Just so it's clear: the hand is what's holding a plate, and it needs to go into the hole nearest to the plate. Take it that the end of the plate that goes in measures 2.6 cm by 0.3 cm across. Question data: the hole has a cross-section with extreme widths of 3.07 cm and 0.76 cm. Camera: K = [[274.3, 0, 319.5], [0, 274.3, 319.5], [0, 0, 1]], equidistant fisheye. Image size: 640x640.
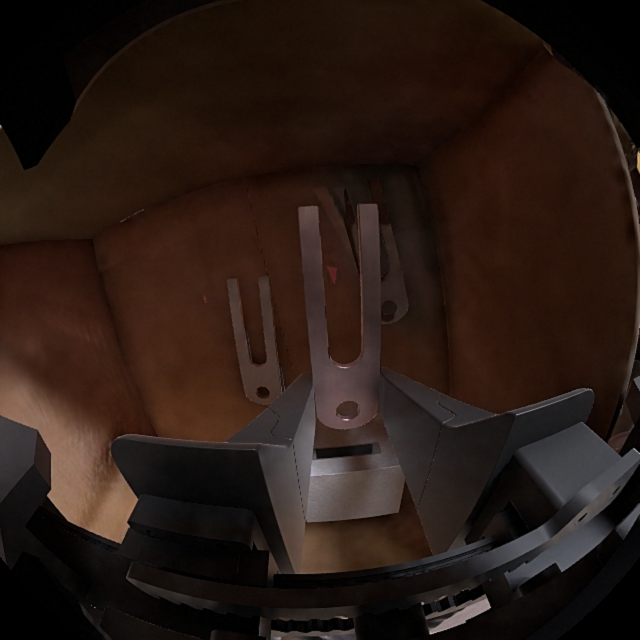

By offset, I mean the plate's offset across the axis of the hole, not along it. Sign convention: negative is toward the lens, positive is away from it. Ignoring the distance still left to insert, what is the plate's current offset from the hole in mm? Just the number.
-13

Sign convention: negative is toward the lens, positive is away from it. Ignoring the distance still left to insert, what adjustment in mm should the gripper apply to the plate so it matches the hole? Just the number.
13

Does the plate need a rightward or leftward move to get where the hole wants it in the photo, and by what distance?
Leftward, 2 mm

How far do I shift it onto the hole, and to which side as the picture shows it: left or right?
2 mm to the left

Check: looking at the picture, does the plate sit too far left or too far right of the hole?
Too far right
